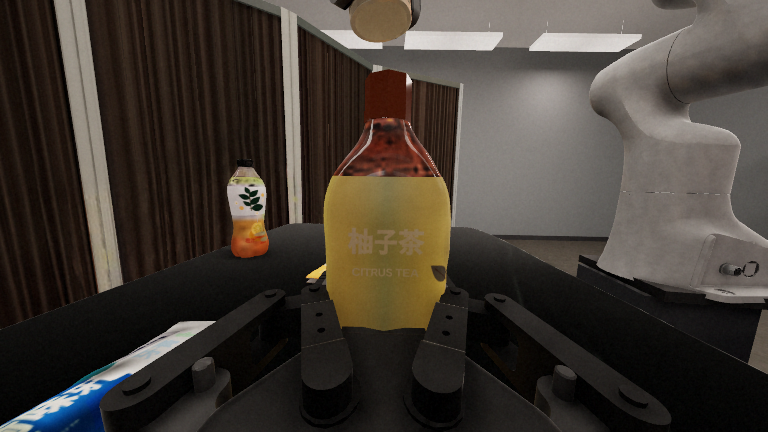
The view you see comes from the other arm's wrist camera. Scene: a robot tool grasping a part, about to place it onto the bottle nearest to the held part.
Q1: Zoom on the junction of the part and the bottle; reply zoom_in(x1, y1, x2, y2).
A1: zoom_in(310, 0, 450, 140)
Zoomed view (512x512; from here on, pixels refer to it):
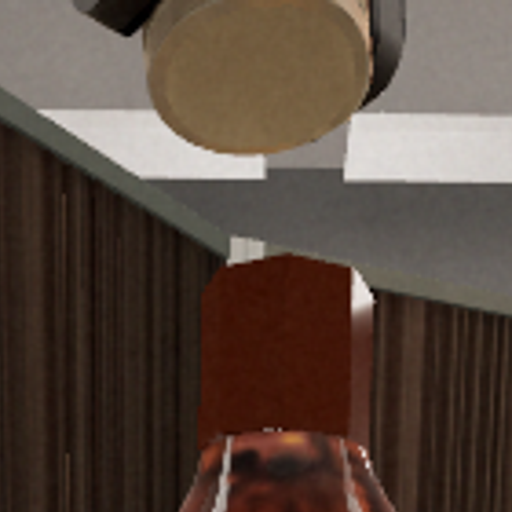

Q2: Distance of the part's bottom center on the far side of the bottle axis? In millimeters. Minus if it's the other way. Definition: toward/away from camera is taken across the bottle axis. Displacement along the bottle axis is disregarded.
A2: 0.5

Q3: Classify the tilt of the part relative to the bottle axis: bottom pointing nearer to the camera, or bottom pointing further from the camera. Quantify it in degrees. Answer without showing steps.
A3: Nearer, 2 degrees

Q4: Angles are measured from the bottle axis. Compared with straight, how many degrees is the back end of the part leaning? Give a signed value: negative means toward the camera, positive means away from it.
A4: +2°
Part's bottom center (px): [262, 90]
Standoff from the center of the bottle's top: 26.7 mm
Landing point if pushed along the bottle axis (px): [259, 297]
